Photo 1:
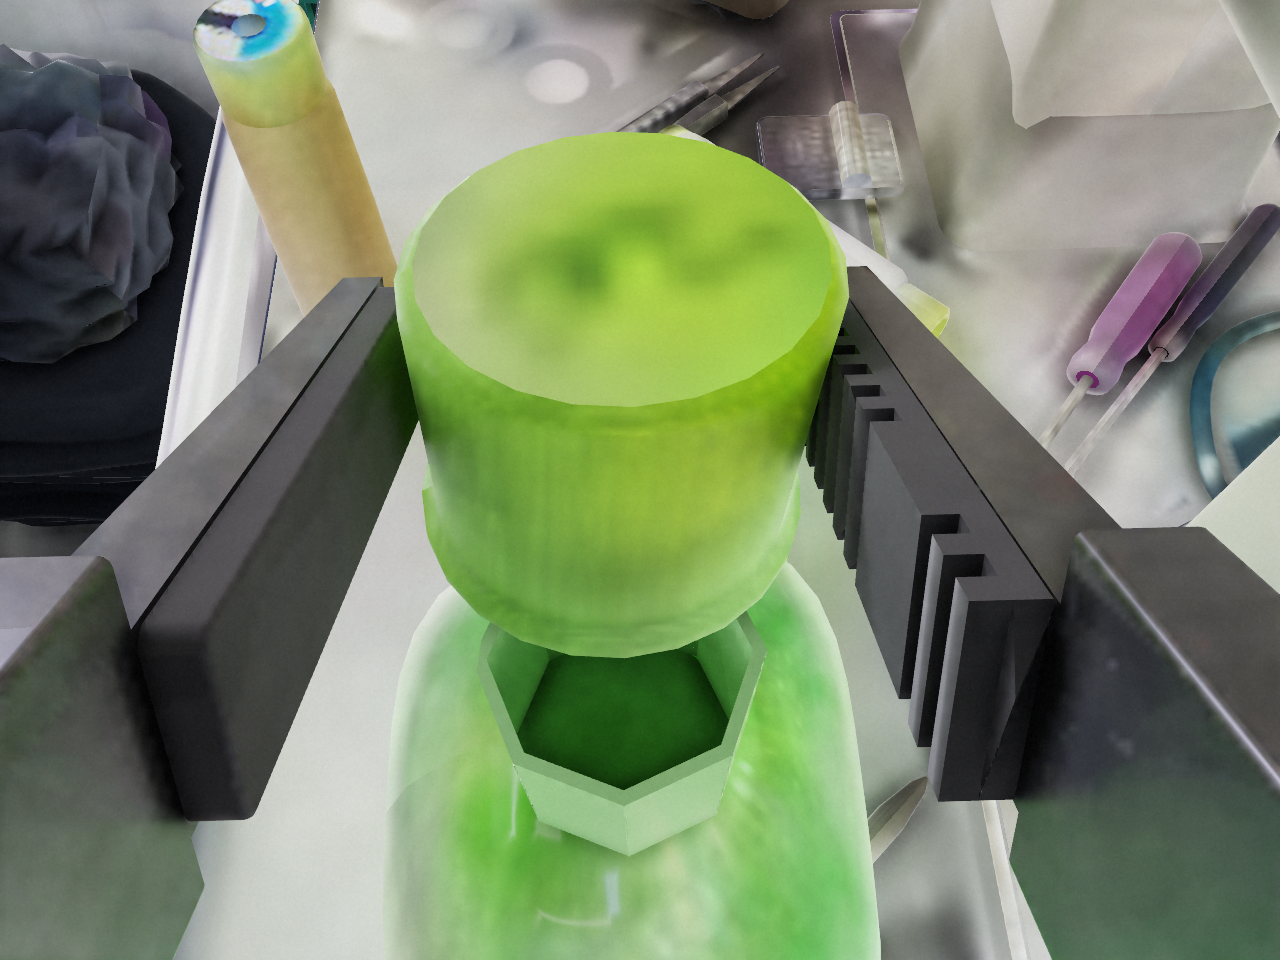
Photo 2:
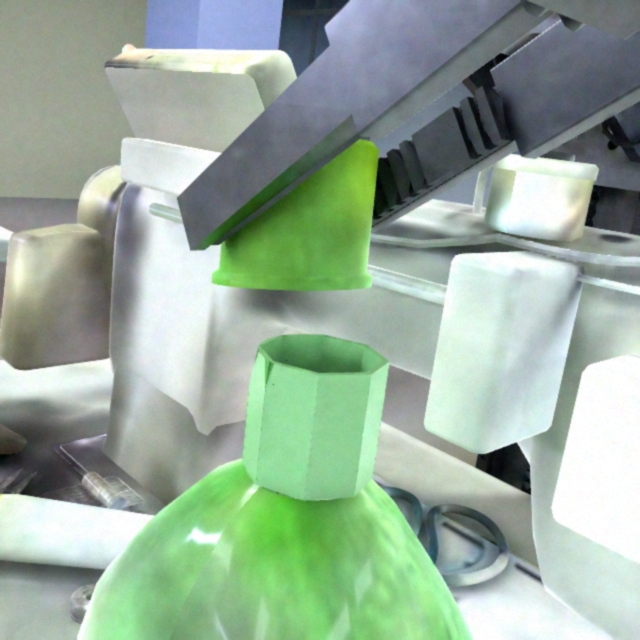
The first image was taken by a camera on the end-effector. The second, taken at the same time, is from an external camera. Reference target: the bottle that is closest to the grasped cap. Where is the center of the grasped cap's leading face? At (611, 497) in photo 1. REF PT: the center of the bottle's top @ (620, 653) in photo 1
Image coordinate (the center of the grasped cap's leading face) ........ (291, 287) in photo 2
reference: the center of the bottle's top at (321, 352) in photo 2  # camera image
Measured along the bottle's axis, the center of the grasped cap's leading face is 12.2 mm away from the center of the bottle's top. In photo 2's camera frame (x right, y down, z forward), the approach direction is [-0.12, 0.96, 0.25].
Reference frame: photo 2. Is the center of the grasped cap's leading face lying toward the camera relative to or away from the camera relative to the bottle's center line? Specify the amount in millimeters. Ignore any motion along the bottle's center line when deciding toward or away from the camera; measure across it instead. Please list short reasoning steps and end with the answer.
Photo 2: lower end at (291, 287), bottle at (321, 352)
Photo 1: lower end at (611, 497), bottle at (620, 653)
Let g be the gap along the axis, d the offset away from photo 2's camera, and s the offset to the right in photo 2
s ≈ -8.6 mm
In photo 2 it looks 14.1 mm out along the axis: 0.96 g + 0.3 d + 0.01 s = 14.1
In photo 1 it looks -0.1 mm across the axis (right is positive): 0.7 d + 0.71 s = -0.1
Solving: g = 12.1 mm, d = 8.6 mm
=> Away, 8.6 mm

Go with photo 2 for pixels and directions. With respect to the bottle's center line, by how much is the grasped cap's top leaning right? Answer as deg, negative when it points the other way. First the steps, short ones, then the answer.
Lower end at (291, 287)
20 mm back along its center line: (293, 200)
If it were straight, that would be at (301, 201)
The difference has a component of 9.0 px left
At about 4.41 px/mm, that's 9.0 / 4.41 = 2.0 mm
Its top leans asin(2.0 / 20) = 6° that way, so its lower end points right
=> -6

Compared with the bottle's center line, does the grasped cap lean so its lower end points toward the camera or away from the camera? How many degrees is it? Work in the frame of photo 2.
Toward, 6°
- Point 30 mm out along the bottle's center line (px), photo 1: (613, 527)
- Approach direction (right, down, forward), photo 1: [0.00, 0.48, 0.88]
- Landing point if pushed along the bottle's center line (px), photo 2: (285, 337)
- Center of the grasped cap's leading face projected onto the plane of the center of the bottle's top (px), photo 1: (614, 548)
